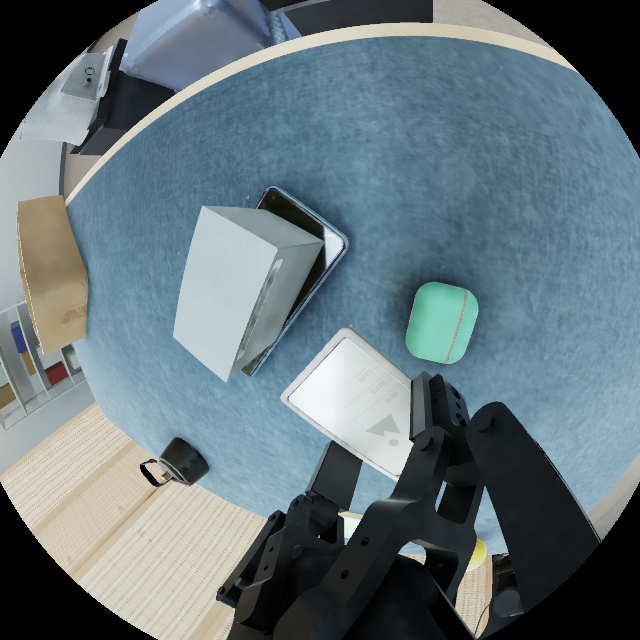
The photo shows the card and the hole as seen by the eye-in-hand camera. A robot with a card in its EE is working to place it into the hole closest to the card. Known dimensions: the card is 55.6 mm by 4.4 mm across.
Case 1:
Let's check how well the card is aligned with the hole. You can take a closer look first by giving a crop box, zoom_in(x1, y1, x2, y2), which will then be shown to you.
zoom_in(170, 190, 470, 490)
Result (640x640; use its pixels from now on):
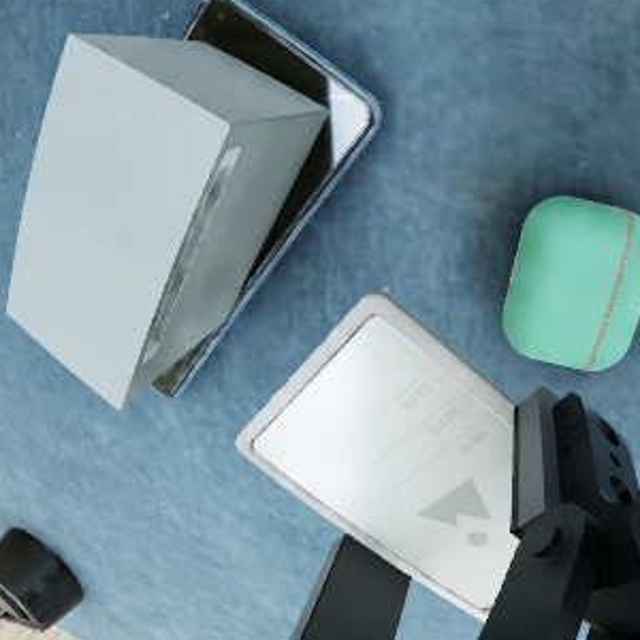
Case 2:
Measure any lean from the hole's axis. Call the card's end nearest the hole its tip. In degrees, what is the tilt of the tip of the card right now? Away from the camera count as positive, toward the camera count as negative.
-5.9°
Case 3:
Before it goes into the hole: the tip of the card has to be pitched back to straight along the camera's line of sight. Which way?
Away from the lens
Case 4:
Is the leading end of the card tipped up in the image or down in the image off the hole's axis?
Up
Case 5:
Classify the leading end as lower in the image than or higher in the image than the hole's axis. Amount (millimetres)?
6 mm lower
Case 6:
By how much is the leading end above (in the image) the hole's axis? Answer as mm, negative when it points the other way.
-6
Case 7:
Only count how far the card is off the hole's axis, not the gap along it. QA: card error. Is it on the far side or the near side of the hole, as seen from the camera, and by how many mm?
Near side, 11 mm
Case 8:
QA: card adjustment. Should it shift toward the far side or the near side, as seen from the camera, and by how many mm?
Far side, 11 mm
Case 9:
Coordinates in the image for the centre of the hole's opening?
(183, 267)
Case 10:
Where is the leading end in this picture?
(293, 374)
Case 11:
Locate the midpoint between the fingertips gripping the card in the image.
(457, 505)
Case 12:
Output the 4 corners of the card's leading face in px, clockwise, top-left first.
(372, 284), (367, 293), (231, 444), (239, 433)
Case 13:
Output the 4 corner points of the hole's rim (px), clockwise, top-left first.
(219, 168), (233, 164), (158, 343), (145, 353)
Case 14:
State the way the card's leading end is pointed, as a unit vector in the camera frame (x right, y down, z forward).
[-0.77, -0.64, 0.02]
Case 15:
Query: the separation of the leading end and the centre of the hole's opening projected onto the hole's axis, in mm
37
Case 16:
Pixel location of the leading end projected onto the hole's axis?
(309, 354)
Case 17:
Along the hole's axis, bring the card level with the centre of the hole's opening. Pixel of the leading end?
(157, 278)
